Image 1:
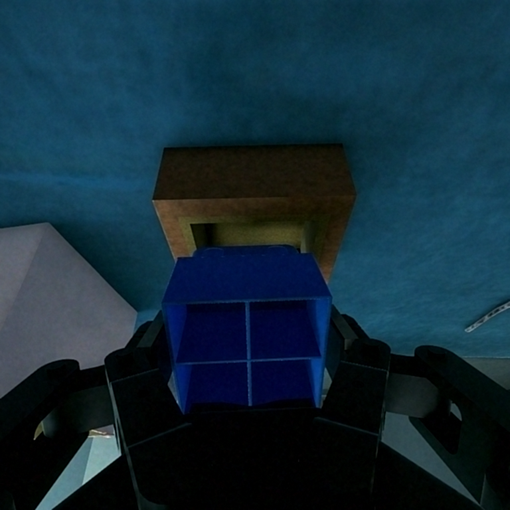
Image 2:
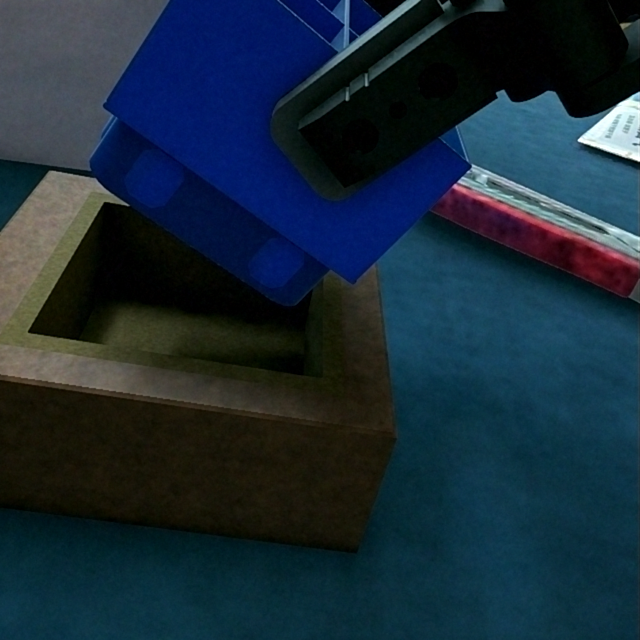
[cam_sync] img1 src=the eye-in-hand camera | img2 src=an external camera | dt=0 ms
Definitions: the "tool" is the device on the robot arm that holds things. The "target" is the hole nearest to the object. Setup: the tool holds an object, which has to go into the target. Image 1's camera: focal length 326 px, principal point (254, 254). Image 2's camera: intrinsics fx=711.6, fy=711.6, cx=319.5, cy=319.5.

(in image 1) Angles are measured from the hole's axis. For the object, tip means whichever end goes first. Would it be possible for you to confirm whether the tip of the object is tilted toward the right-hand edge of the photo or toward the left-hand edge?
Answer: It is tilted toward the left-hand edge.
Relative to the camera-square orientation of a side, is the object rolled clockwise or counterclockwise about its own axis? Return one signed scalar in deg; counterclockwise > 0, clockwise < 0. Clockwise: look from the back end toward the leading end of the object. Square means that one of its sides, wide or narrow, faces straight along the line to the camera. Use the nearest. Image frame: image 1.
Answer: -0.6
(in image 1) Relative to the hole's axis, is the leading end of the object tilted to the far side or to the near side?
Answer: Far side
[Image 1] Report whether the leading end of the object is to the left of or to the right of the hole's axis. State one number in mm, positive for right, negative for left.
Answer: -5
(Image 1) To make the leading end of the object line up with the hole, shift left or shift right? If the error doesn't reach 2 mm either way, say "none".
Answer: Right
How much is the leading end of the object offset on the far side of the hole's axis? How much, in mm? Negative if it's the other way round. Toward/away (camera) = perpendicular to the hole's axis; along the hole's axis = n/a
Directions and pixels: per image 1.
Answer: -1
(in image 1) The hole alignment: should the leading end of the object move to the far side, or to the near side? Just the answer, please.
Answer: Far side
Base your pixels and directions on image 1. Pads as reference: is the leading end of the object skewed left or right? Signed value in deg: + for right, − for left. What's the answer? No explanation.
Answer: -0.1
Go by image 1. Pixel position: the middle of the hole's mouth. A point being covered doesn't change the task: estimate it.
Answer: (255, 259)
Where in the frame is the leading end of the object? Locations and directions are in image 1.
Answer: (246, 292)
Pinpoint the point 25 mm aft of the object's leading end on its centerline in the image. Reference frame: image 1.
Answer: (247, 319)
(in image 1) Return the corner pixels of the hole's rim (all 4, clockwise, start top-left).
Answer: (189, 223), (319, 220), (305, 285), (207, 288)
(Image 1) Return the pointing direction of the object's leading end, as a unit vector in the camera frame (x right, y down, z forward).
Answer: [-0.05, -0.44, 0.90]
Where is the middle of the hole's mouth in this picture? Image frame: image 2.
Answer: (199, 278)
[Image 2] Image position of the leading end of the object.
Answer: (215, 192)
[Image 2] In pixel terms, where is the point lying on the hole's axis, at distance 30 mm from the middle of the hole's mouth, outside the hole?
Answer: (211, 176)
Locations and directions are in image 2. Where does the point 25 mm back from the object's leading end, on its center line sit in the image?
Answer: (273, 119)
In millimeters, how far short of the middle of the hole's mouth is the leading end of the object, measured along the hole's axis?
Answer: 23 mm
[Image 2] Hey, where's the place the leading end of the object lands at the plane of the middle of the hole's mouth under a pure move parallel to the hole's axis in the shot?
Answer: (206, 268)
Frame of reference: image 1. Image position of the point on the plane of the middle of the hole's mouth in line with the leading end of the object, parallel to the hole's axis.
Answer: (246, 258)
